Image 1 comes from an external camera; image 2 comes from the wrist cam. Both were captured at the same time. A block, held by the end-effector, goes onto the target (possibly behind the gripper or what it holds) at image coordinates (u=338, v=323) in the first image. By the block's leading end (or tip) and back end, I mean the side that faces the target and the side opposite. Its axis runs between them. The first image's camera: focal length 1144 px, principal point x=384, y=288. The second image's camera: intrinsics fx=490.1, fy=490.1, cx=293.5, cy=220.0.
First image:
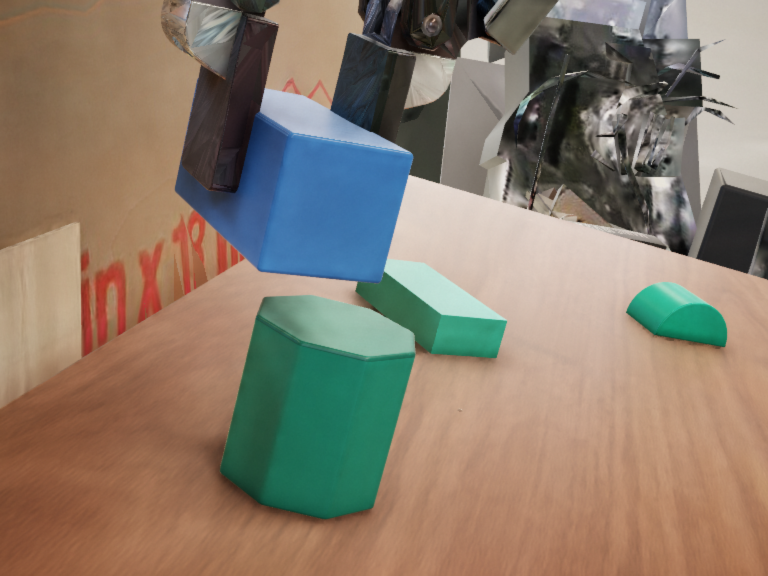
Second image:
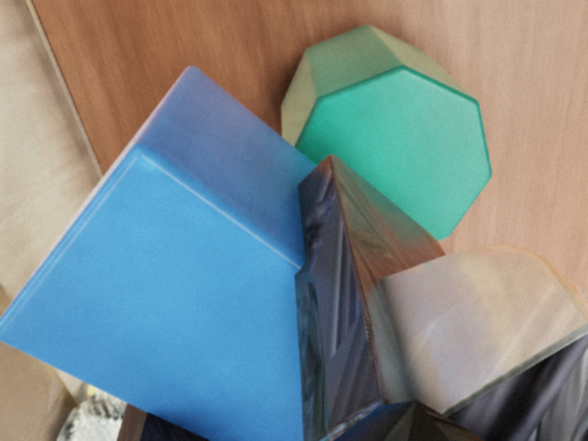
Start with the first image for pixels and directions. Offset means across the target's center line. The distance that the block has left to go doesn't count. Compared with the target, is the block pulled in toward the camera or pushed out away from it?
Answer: Pushed out

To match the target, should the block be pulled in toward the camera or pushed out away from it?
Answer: Pulled in

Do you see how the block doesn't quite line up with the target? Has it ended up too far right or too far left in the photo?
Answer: It's ended up too far left.

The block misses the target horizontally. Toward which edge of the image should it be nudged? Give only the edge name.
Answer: right

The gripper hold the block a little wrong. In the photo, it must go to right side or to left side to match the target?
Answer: Right side
